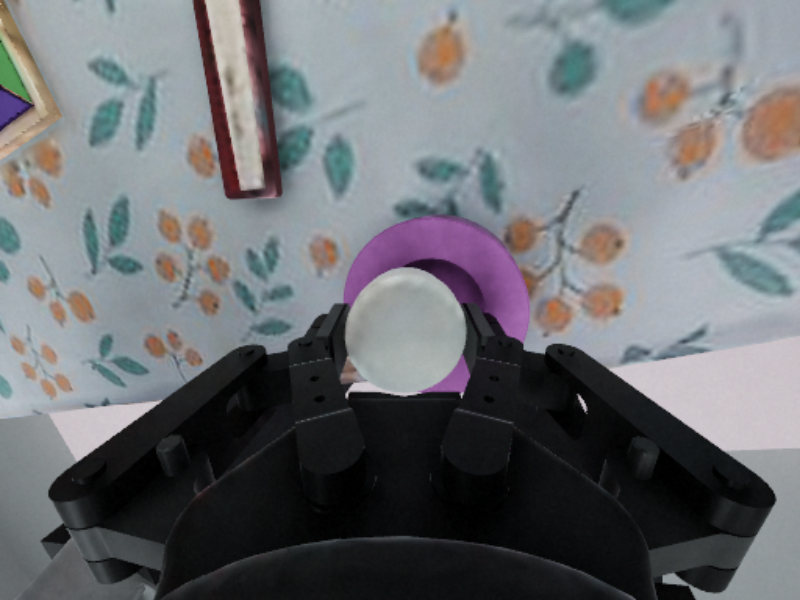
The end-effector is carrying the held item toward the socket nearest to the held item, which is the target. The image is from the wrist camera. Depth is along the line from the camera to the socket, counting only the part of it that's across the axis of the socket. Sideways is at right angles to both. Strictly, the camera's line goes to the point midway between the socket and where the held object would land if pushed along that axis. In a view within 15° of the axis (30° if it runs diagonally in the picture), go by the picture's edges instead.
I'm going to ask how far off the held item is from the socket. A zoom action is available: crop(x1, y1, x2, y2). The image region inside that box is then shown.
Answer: crop(230, 180, 520, 470)
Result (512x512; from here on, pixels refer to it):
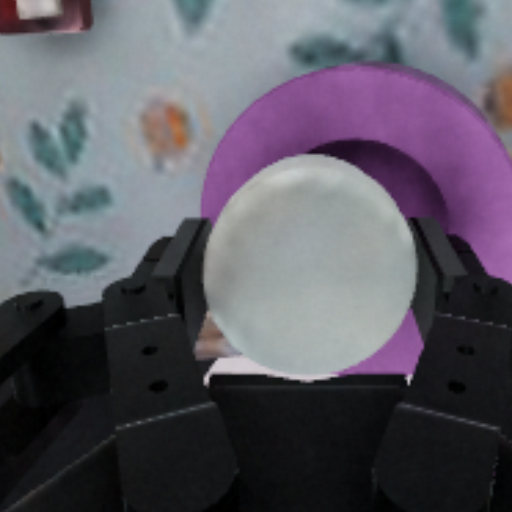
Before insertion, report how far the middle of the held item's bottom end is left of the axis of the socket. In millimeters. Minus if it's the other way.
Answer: 11.0
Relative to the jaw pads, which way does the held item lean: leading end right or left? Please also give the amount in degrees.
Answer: 0 degrees
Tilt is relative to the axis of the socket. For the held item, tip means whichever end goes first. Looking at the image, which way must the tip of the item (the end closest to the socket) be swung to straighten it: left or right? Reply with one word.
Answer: right
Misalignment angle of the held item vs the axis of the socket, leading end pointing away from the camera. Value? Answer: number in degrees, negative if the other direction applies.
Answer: 6
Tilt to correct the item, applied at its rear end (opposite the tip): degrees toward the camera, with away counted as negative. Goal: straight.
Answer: -6°
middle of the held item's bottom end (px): [308, 239]
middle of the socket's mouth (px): [352, 236]
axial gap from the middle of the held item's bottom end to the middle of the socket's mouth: 6.9 mm
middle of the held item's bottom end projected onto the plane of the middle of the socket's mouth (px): [313, 232]
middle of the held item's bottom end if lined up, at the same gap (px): [349, 243]
